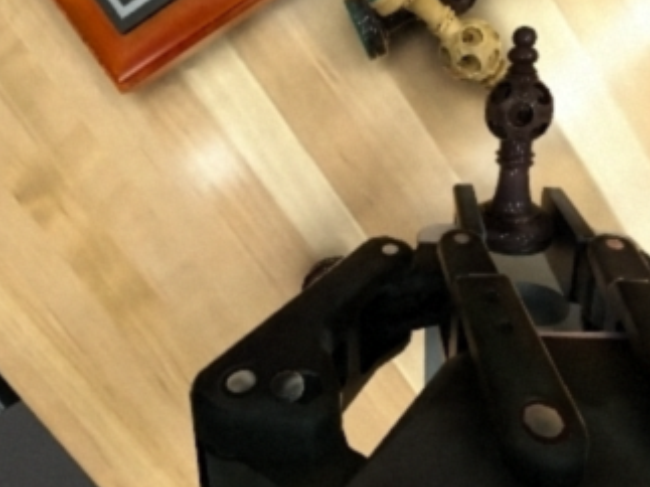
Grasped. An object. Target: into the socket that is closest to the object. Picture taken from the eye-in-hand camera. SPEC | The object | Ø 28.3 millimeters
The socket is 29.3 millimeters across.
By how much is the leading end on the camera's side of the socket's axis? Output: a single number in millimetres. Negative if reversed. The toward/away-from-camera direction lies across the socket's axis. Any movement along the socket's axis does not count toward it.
6.6
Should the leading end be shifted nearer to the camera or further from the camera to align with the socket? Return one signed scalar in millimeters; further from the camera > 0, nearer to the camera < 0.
6.6
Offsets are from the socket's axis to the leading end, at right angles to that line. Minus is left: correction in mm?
6.8 mm
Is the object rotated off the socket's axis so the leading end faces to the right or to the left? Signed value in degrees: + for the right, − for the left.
-1
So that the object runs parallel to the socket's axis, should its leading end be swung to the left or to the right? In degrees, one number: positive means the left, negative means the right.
-1
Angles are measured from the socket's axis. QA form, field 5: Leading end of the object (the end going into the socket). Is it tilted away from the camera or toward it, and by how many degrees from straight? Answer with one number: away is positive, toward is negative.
3°
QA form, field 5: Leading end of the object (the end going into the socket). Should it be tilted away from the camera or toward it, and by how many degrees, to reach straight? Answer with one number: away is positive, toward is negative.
-3°
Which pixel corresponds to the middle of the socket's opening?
x=527, y=302
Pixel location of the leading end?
x=509, y=236
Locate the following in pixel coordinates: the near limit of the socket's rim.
x=526, y=326
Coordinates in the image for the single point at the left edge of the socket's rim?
x=484, y=296
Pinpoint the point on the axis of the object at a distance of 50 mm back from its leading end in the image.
x=518, y=88
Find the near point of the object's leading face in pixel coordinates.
x=507, y=256
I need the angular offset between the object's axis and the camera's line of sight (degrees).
65°
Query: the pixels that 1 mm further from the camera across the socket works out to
1.5
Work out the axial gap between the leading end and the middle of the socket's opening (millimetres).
26.5 mm
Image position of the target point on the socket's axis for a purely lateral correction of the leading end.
x=530, y=231
